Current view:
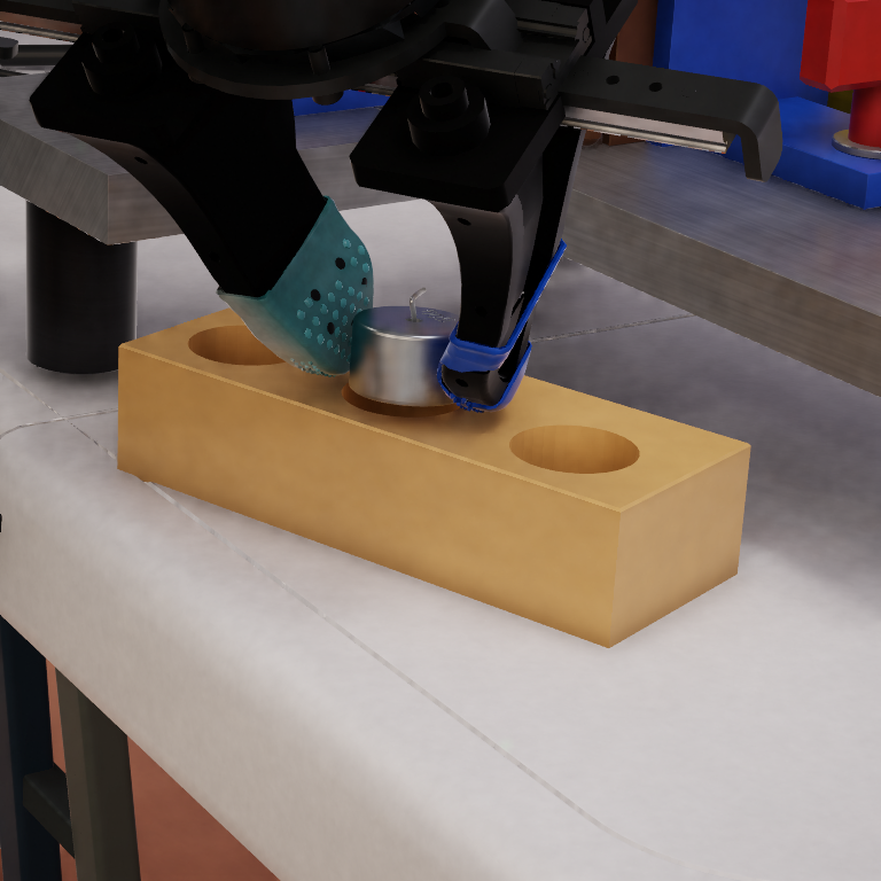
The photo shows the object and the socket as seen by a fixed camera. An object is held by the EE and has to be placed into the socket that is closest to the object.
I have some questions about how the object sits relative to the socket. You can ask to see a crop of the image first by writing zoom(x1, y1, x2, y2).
zoom(270, 230, 540, 500)
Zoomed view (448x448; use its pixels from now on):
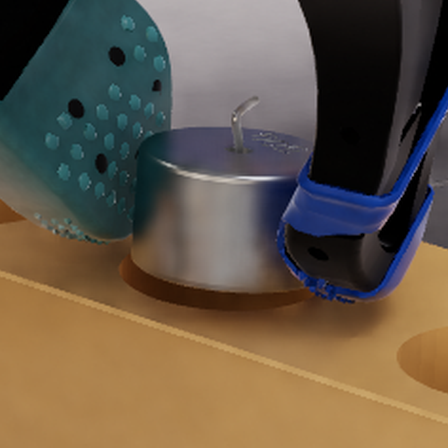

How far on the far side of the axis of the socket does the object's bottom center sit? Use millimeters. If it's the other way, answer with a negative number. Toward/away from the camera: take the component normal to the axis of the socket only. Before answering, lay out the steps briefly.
Bottom at (230, 266), socket at (222, 273)
Gap along the axis ≈ 2.3 mm
Pushed straight in, it lands at (229, 284)
Its miss has a component of 10.5 px nearer to the camera
Scale that way ≈ 2.84 px/mm
Offset = 10.5 / 2.84 = 3.7 mm
Answer: -3.7

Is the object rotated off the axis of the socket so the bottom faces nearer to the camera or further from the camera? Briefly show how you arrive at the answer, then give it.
If it were straight, the object would be seen about 70° from end-on
It's seen about 74° from end-on
Its top leans 74 - 70 = 4° further from the camera, so its bottom points nearer to the camera
Answer: nearer

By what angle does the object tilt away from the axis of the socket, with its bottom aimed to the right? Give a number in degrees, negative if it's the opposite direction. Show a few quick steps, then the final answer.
Bottom at (230, 266)
20 mm back along its center line: (242, 108)
If it were straight, that would be at (238, 112)
The difference has a component of 3.9 px to the right
At about 8.24 px/mm, that's 3.9 / 8.24 = 0.5 mm
Its top leans asin(0.5 / 20) = 1° that way, so its bottom points to the left
Answer: -1

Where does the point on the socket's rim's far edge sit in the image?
(224, 238)

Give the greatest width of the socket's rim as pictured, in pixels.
206

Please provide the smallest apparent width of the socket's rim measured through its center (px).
72

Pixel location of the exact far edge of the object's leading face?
(231, 240)

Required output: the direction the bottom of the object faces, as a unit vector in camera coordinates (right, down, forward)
[-0.08, 0.96, 0.28]
